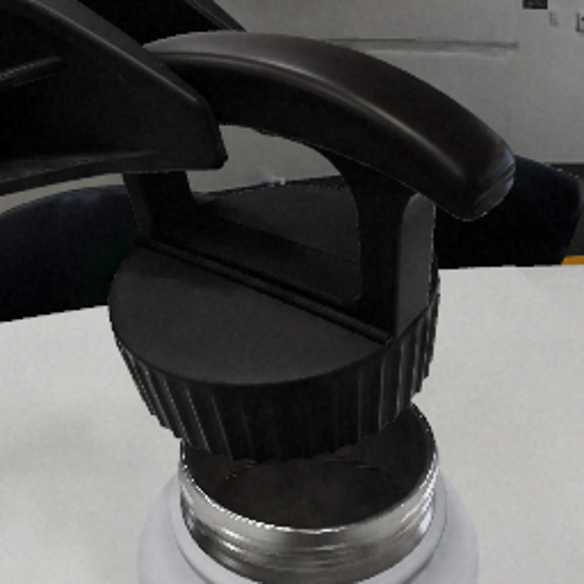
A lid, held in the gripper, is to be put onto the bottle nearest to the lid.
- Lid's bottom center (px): (282, 343)
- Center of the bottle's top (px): (307, 436)
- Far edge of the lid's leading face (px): (277, 258)
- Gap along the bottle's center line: 15 mm
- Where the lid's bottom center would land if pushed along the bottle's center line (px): (284, 397)
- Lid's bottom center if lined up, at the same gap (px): (306, 379)
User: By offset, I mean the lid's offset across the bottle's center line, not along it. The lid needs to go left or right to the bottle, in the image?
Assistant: Right
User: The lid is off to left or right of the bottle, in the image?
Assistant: Left
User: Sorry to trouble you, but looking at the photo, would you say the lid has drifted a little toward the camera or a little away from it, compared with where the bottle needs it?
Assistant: away
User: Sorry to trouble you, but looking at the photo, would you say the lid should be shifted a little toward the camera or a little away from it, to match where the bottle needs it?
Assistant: toward
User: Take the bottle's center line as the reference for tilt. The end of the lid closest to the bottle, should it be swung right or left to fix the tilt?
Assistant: It should be swung left.
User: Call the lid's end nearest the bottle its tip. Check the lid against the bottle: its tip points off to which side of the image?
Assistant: Right
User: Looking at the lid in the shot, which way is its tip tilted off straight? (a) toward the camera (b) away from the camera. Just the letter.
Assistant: b
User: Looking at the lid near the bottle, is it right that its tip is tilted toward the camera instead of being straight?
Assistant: No
